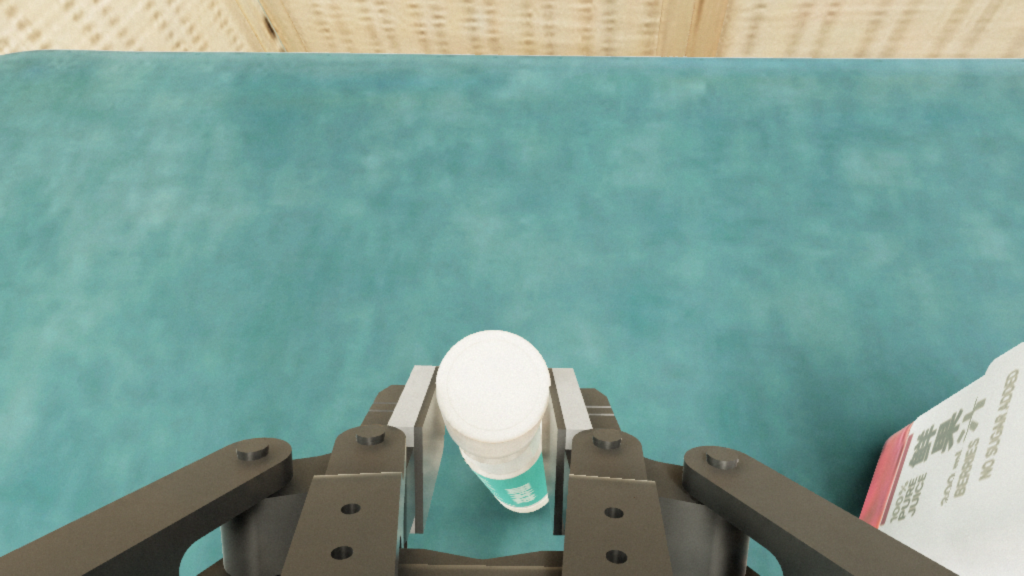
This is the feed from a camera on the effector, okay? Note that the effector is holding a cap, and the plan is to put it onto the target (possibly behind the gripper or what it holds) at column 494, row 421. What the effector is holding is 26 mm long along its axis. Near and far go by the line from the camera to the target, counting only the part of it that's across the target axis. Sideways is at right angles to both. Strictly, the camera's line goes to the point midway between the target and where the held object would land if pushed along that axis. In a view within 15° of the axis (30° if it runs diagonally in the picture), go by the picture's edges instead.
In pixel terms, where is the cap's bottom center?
(492, 408)
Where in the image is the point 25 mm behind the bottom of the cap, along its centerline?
(493, 385)
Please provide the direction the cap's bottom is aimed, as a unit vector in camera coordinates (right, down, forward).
[-0.03, 0.38, 0.93]
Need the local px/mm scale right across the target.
3.9
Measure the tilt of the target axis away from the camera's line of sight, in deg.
17°
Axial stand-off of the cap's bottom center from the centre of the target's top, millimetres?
5.0 mm
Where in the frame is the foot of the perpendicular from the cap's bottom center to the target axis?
(491, 416)
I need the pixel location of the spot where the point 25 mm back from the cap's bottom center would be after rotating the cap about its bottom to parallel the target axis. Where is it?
(476, 376)
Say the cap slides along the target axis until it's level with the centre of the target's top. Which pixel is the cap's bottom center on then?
(495, 414)
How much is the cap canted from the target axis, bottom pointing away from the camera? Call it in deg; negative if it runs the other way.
8
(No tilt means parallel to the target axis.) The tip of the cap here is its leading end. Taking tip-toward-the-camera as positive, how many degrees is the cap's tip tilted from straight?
-8 degrees
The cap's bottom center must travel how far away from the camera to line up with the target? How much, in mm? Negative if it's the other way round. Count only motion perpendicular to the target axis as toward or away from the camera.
-1.6
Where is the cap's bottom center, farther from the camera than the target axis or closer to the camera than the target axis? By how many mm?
Farther, 1.6 mm
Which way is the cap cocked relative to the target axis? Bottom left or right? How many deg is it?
Left, 5°
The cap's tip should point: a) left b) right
b
